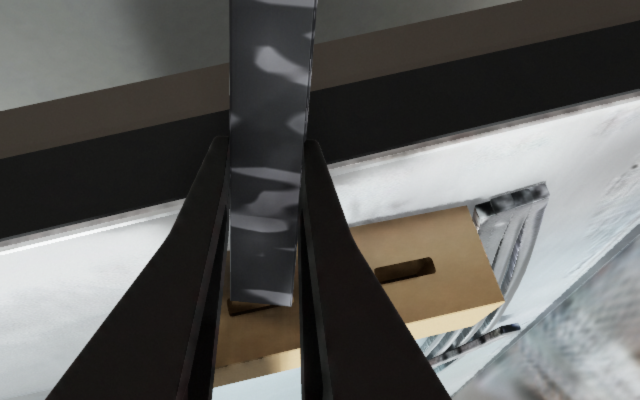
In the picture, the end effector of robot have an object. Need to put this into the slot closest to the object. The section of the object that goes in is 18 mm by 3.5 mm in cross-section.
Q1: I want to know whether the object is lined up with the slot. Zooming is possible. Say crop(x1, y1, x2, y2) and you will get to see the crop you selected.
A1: crop(110, 100, 410, 400)
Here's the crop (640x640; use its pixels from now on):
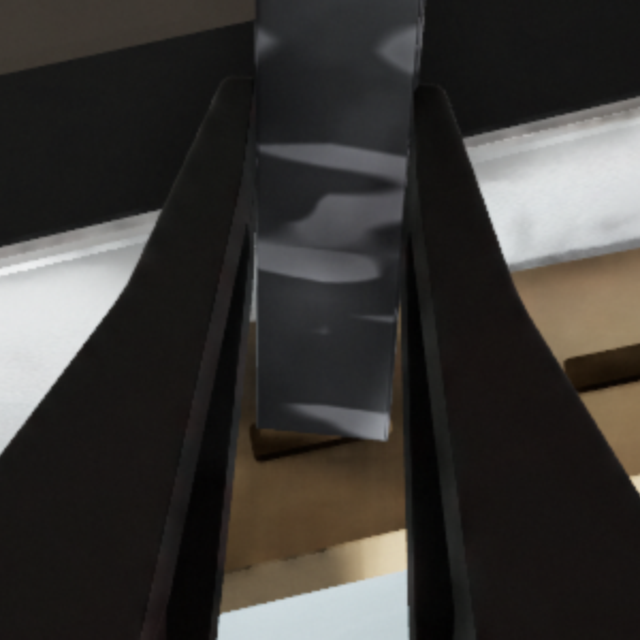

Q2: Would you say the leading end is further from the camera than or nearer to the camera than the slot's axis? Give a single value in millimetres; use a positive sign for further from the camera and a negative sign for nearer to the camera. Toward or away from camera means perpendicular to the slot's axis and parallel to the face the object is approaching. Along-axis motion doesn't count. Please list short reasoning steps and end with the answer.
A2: Leading end at x=323, y=427, slot at x=321, y=429
Gap along the axis ≈ 9.2 mm
Pushed straight in, it lands at x=321, y=446
Its miss has a component of 17.0 px nearer to the camera
Scale that way ≈ 6.78 px/mm
Offset = 17.0 / 6.78 = 2.5 mm
So: -2.5

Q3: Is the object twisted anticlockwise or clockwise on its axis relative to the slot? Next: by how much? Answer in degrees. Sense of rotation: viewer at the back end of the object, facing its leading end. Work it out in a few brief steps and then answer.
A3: Across its leading end, its midline runs from x=257, y=420 to x=388, y=434
Matched to the slot, that would run from x=257, y=438 to x=386, y=416
So it's rolled about 20° clockwise
So: clockwise, 20°

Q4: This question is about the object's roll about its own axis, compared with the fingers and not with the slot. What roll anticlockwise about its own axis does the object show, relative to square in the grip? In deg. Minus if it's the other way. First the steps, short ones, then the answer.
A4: Across its leading end, its midline runs from x=257, y=420 to x=388, y=434
Square in the fingers, that would run from x=256, y=425 to x=389, y=428
So it's rolled about 6° clockwise
So: -6

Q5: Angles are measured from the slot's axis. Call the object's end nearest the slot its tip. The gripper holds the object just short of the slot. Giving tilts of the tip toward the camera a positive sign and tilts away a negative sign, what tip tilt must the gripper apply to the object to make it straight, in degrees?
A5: -23°

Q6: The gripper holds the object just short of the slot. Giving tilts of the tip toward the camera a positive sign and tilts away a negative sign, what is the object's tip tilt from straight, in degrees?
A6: +23°
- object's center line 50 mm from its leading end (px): x=335, y=131
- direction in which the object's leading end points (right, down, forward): [-0.09, 0.77, 0.63]
